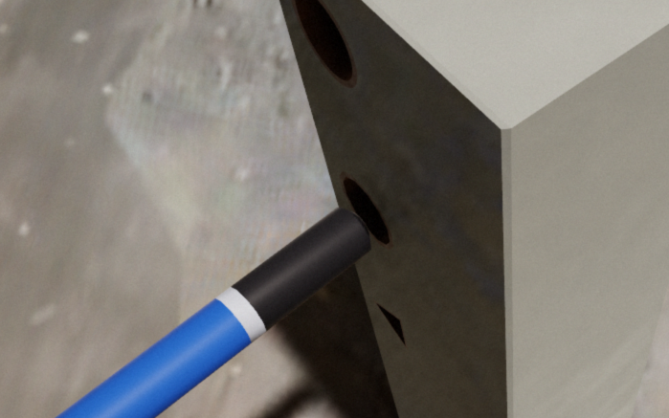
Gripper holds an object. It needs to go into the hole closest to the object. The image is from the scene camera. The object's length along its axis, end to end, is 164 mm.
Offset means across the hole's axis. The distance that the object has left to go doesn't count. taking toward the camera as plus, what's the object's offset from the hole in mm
+4.5 mm
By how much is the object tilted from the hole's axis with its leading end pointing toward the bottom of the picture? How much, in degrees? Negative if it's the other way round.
-3
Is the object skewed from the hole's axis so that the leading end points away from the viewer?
Yes
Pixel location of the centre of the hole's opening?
(366, 211)
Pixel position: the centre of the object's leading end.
(360, 224)
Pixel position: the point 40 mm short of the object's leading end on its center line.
(122, 405)
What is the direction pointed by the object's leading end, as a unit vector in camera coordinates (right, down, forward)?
[0.72, -0.62, 0.31]
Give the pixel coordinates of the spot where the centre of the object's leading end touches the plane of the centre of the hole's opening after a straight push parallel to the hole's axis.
(377, 213)
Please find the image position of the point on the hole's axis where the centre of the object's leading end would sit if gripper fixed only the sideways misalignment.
(350, 221)
